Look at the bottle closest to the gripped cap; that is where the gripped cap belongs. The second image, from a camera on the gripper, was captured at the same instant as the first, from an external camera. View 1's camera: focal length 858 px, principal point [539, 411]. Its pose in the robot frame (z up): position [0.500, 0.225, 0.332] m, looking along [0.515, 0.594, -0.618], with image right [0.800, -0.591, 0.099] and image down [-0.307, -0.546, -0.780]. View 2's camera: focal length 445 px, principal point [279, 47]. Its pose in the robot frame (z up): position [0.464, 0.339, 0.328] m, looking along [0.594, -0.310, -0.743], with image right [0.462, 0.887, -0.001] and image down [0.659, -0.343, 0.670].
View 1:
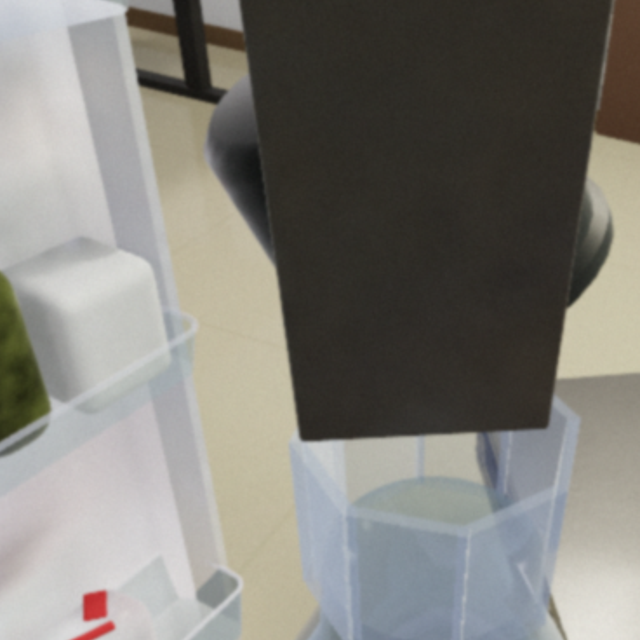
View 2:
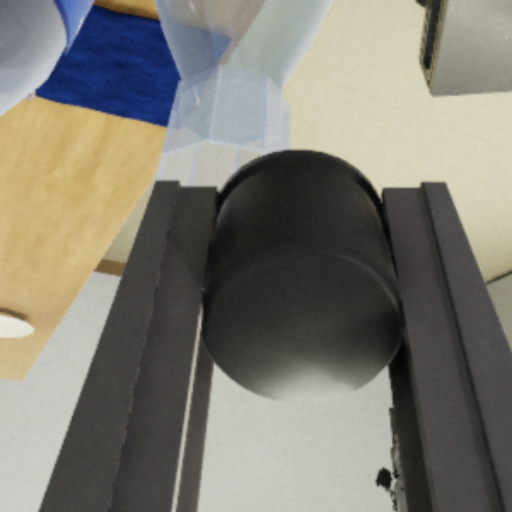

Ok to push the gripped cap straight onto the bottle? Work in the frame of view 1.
No. Swing the gripped cap's tail end 25° right and 3° farther from the camera, pivoting on its leading end. Shift the gripped cap 17.6 mm closer to the camera. Then push it straight on.
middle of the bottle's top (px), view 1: [441, 428]
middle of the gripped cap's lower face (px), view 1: [456, 269]
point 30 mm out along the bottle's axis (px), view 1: [451, 160]
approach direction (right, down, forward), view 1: [-0.10, 0.78, 0.62]
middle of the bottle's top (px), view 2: [221, 180]
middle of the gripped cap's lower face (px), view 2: [297, 226]
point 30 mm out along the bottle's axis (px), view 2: [204, 328]
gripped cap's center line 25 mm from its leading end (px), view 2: [301, 329]
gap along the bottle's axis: 9.5 mm
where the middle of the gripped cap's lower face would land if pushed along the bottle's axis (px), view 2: [296, 186]
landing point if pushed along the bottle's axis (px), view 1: [453, 337]
